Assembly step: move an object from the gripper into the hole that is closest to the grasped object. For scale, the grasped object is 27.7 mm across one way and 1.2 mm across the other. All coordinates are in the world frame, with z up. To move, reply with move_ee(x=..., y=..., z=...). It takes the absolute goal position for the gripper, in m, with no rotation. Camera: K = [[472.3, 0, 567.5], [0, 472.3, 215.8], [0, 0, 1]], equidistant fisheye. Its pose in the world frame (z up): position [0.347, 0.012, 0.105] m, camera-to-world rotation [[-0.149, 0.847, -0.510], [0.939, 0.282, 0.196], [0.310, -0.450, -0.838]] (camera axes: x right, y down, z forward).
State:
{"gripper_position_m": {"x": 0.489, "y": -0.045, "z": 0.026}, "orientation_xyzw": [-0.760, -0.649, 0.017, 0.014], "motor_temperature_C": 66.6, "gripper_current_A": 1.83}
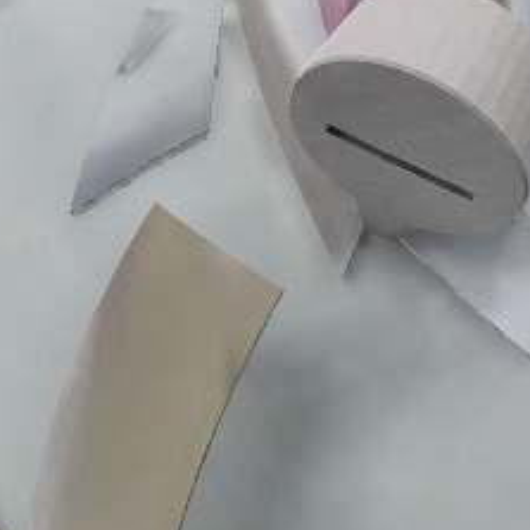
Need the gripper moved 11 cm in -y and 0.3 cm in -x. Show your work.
Now at {"x": 0.489, "y": -0.045, "z": 0.026}
Move by {"x": -0.003, "y": -0.110, "z": 0.000}
x: 0.489 - 0.003 = 0.486
y: -0.045 - 0.110 = -0.155
z: 0.026 + 0.000 = 0.026
Answer: move_ee(x=0.486, y=-0.155, z=0.026)
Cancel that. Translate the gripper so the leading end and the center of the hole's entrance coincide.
move_ee(x=0.464, y=-0.023, z=0.022)
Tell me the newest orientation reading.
[-0.760, -0.649, 0.017, 0.014]
